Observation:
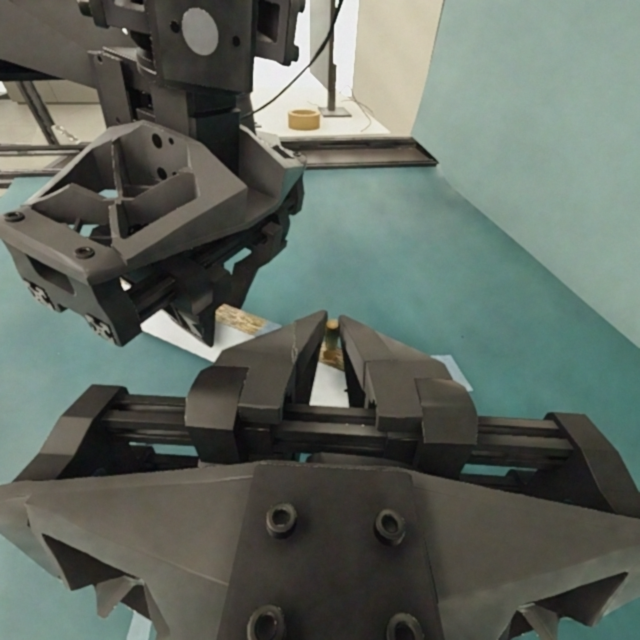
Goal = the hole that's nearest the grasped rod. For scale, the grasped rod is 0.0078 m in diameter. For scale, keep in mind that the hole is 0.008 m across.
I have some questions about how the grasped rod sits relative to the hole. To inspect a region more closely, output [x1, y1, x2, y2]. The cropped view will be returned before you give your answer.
[270, 280, 370, 380]
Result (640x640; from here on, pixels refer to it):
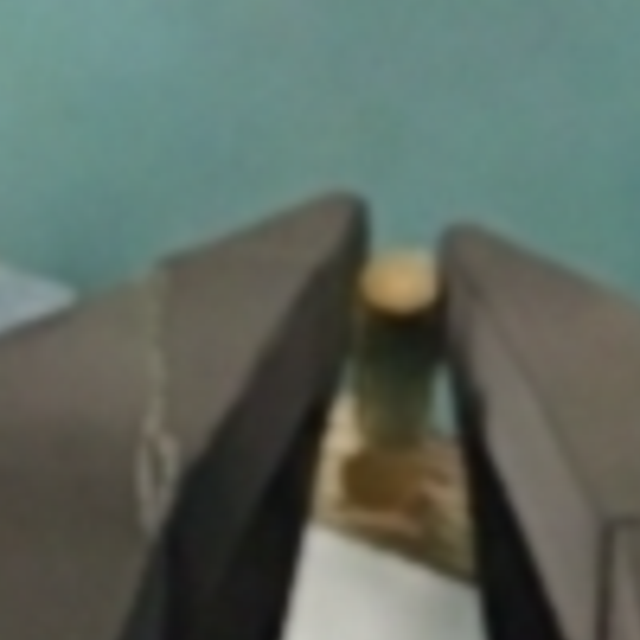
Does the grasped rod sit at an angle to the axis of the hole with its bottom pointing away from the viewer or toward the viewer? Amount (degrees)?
Away, 10.9°
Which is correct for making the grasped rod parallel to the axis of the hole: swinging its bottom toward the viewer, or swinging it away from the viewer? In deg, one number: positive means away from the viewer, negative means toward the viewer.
-10.9
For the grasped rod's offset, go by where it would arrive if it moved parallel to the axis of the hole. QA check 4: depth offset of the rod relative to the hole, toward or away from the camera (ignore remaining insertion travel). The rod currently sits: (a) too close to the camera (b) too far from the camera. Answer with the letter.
b
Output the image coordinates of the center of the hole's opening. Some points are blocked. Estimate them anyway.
[380, 479]
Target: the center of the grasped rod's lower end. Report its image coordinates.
[389, 428]
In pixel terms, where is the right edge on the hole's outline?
[423, 482]
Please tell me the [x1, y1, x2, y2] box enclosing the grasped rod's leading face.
[351, 395, 428, 462]
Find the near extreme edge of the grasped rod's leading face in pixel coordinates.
[387, 462]
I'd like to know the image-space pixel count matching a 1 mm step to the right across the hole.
10.8
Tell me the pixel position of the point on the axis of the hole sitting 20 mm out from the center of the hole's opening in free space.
[390, 330]
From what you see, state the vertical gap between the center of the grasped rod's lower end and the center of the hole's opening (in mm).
3.4 mm
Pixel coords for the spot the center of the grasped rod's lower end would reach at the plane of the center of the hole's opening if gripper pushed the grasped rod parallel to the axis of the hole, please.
[388, 452]
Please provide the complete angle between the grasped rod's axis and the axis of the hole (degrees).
10.9°
